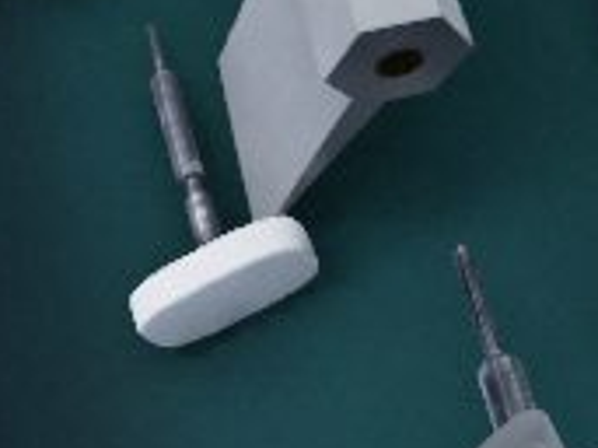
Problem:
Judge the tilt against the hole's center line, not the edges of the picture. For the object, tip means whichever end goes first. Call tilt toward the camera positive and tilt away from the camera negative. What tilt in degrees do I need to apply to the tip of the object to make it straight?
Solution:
+12°
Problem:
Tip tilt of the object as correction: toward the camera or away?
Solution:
As correction, the tip should be tilted 12° toward the camera.
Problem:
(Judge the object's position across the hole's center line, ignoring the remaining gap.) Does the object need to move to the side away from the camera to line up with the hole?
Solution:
No
